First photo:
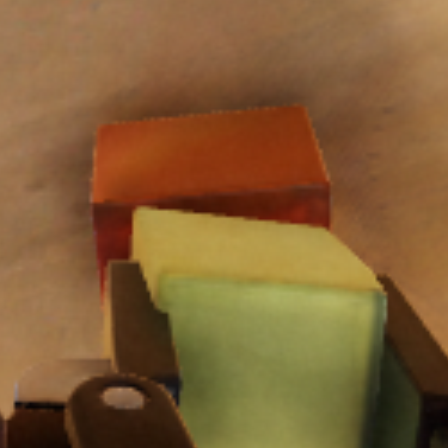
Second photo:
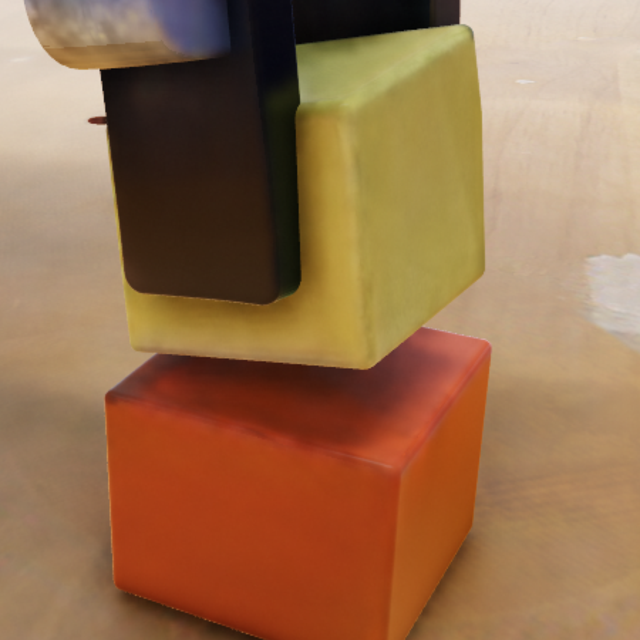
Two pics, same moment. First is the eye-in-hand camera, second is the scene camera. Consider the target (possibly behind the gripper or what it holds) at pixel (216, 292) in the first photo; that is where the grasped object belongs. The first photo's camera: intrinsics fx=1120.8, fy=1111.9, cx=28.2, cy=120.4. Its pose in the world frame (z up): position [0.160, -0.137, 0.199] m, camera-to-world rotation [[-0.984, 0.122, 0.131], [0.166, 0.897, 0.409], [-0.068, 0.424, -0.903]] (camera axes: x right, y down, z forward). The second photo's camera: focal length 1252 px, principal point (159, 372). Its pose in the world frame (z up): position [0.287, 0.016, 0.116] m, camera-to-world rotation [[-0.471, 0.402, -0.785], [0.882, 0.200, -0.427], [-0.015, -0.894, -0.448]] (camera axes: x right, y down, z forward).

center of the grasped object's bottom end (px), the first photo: (223, 316)
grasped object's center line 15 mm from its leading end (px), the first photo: (229, 357)
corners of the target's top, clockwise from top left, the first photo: (85, 202), (332, 179), (339, 377), (112, 393)
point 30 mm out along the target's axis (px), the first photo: (234, 417)
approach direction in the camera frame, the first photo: [0.07, -0.42, 0.90]
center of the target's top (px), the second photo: (305, 364)
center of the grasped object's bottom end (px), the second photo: (310, 315)
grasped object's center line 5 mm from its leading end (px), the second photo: (302, 276)
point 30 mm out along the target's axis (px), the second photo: (315, 123)
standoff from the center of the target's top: 6 mm
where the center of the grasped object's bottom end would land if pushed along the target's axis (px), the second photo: (308, 362)
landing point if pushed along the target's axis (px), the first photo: (219, 293)

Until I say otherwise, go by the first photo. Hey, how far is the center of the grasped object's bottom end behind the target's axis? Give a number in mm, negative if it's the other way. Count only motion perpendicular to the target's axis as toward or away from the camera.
0

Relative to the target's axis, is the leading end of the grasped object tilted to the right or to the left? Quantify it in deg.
0°

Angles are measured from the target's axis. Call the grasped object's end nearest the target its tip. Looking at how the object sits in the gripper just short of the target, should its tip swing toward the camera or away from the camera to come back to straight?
Its tip should swing 13° toward the camera.

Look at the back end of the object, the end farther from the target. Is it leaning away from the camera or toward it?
Toward it

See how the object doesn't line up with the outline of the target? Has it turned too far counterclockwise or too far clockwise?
clockwise
